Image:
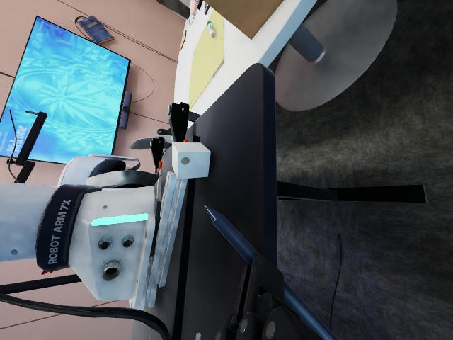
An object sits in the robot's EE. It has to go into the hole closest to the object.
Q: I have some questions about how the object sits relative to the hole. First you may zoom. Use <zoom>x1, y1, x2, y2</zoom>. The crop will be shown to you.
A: <zoom>120, 120, 260, 260</zoom>
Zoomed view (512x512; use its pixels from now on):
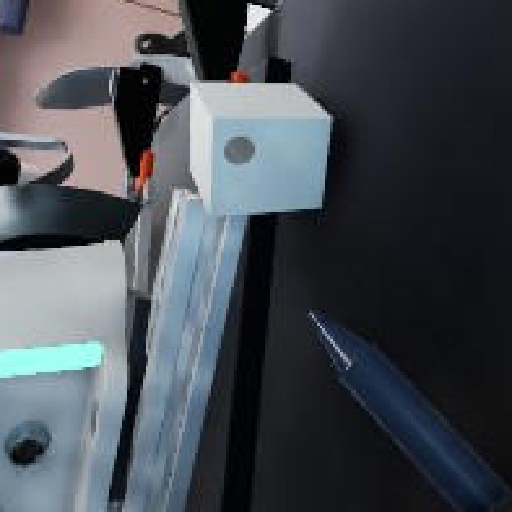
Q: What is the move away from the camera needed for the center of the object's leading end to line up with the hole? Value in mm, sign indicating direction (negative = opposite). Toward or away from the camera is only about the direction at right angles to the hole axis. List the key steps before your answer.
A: Leading end at (311, 312), hole at (239, 150)
Gap along the axis ≈ 93.5 mm
Pushed straight in, it lands at (223, 152)
Its miss has a component of 5.6 px towards the camera
Scale that way ≈ 2.63 px/mm
Offset = 5.6 / 2.63 = 2.1 mm
Answer: 2.1
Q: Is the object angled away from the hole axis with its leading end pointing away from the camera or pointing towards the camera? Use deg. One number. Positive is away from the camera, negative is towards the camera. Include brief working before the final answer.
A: If it were straight, the object would be seen about 42° from end-on
It's seen about 80° from end-on
Its back end leans 80 - 42 = 38° away from the camera, so its leading end points towards the camera
Answer: -38
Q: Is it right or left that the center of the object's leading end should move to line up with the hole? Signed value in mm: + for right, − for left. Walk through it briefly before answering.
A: Leading end at (311, 312), hole at (239, 150)
Gap along the axis ≈ 93.5 mm
Pushed straight in, it lands at (223, 152)
Its miss has a component of 14.2 px left
Scale that way ≈ 2.93 px/mm
Offset = 14.2 / 2.93 = 4.8 mm
Answer: 4.8
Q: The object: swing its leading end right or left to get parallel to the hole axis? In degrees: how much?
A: right, 12°
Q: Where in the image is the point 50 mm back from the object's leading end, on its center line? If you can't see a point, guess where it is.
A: (480, 496)
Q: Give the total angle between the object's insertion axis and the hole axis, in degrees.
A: 39°
